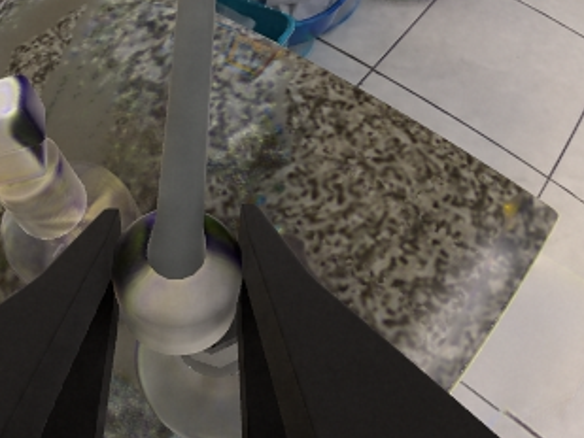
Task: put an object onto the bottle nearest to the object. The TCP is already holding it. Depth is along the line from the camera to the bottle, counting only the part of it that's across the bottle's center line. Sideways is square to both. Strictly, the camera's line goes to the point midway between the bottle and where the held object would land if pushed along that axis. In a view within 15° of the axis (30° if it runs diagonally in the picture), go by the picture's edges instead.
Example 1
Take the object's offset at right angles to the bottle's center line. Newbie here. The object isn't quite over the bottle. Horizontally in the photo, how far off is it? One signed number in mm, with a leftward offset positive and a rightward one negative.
+5.1 mm
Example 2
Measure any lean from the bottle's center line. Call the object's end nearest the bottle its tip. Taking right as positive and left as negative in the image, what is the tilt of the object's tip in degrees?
-10°
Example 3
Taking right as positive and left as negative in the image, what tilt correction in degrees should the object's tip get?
10°
